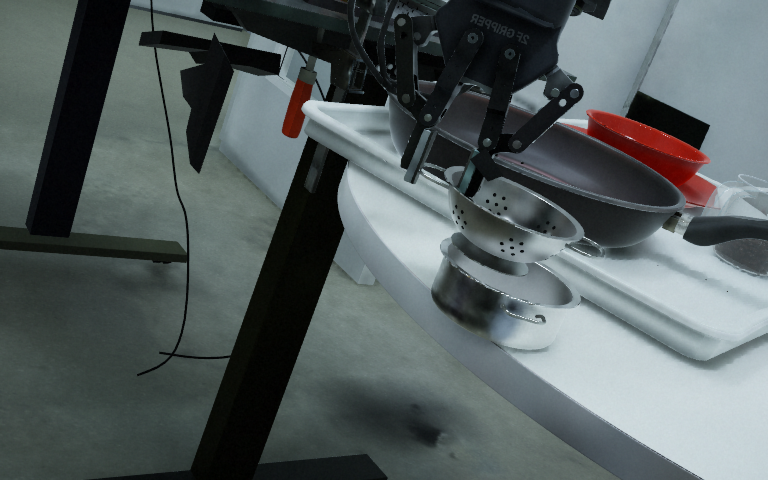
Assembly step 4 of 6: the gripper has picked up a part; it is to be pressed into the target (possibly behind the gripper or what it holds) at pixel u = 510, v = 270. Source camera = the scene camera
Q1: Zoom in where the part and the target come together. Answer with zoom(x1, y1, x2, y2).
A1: zoom(300, 80, 610, 390)
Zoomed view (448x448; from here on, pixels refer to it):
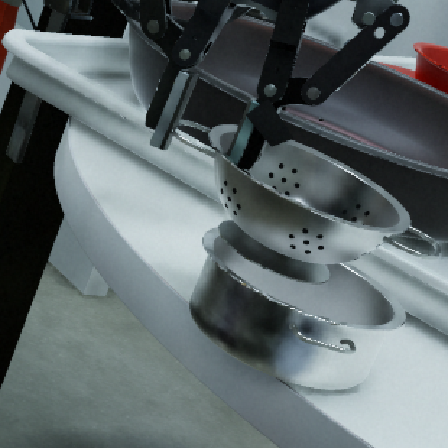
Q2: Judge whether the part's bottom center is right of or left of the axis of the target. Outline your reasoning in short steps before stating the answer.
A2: Bottom at (273, 252), target at (304, 275)
Gap along the axis ≈ 4.8 mm
Pushed straight in, it lands at (269, 261)
Its miss has a component of 37.3 px left
Scale that way ≈ 2.17 px/mm
Offset = 37.3 / 2.17 = 17.2 mm
Final answer: Left
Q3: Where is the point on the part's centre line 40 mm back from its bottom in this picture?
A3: (310, 176)
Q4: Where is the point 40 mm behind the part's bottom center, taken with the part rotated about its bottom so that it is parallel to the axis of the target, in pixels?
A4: (306, 174)
